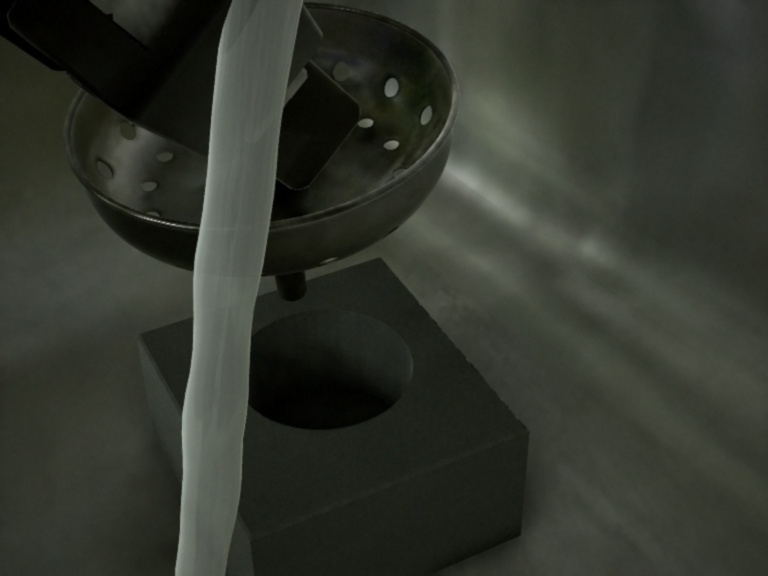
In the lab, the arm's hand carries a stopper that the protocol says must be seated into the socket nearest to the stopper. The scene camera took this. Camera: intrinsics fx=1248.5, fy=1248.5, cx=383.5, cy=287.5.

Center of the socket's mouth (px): (323, 366)
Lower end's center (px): (293, 294)
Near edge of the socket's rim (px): (328, 429)
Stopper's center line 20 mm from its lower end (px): (281, 226)
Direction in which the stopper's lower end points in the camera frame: [0.07, 0.74, 0.67]
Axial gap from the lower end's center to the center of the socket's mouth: 1.82 cm
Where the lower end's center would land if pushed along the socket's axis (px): (297, 354)
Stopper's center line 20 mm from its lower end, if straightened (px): (287, 222)
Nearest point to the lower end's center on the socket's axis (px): (320, 305)

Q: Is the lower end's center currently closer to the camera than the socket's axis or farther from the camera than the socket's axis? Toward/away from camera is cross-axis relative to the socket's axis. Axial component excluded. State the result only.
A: Farther

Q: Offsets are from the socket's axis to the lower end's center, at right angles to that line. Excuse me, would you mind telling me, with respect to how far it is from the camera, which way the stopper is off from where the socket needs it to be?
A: Too far from the camera

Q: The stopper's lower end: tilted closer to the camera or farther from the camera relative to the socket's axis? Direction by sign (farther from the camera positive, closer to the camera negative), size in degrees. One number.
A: 4

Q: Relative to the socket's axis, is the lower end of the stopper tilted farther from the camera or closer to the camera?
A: Farther

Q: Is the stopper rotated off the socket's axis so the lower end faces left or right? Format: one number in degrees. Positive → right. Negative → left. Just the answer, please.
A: 4
